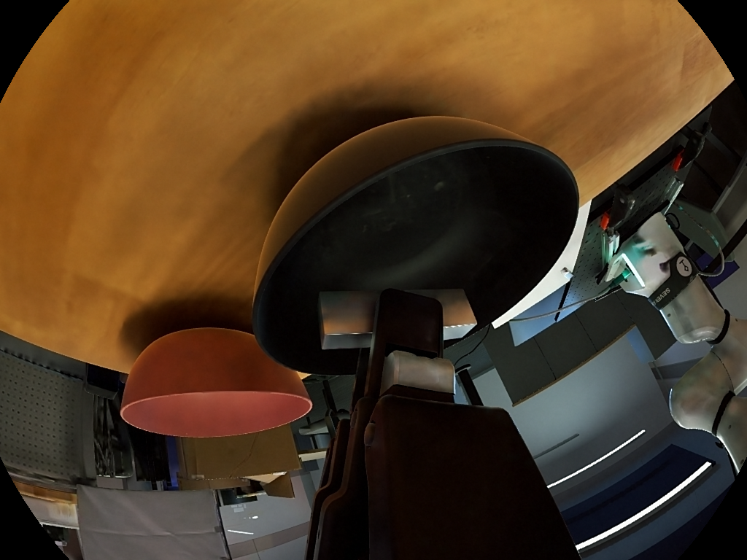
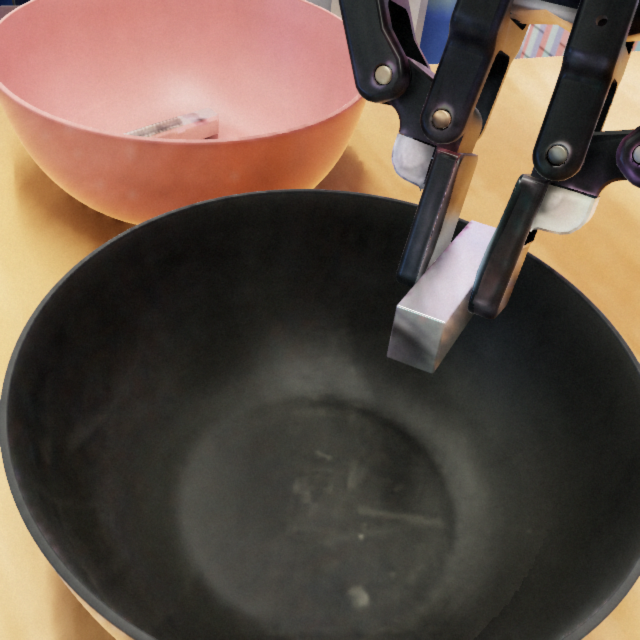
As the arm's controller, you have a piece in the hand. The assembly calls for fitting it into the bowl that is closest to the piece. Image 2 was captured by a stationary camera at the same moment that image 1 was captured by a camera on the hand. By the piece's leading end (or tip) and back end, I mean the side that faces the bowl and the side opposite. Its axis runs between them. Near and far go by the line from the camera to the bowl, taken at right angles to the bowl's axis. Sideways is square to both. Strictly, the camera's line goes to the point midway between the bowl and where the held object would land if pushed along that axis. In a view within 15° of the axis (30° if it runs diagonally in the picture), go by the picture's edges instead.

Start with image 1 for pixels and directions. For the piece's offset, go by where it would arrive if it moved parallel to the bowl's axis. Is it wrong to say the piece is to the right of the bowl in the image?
Yes
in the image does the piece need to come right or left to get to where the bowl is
right
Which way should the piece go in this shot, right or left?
It should go right.
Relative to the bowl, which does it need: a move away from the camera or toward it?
away
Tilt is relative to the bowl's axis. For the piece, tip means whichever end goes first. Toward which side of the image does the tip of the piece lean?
Right
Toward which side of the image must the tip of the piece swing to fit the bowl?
Left
